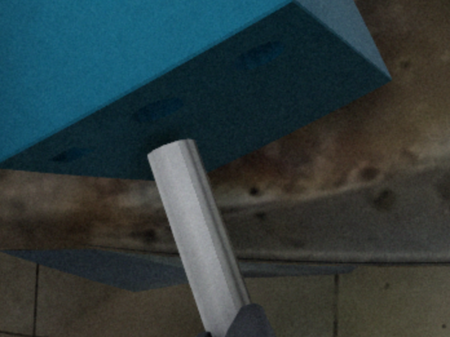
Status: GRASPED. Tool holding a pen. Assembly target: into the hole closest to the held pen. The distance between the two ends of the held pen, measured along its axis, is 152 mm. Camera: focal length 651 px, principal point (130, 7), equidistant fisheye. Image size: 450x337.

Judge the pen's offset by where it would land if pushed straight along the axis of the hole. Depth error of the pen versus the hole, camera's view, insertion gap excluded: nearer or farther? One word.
farther

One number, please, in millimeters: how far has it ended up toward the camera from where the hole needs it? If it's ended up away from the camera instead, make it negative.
-3 mm
